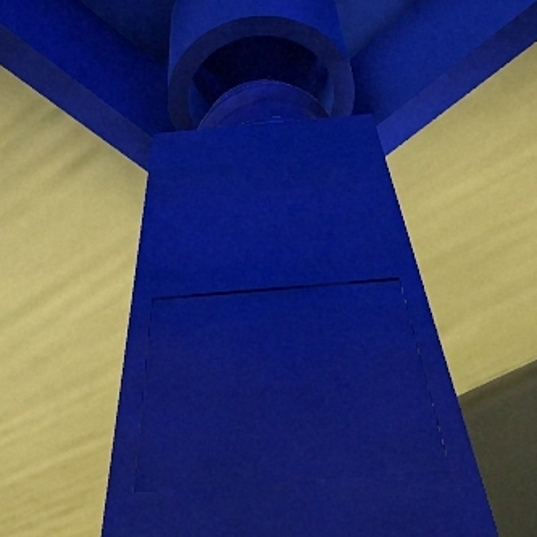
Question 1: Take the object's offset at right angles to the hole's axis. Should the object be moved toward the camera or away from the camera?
toward the camera

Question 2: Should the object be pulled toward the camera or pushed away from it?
pulled

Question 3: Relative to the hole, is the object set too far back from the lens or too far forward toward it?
Too far back from the lens, 2 mm.

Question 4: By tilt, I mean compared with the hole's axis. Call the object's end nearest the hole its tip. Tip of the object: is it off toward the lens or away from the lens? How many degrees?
Away from the lens, 7°
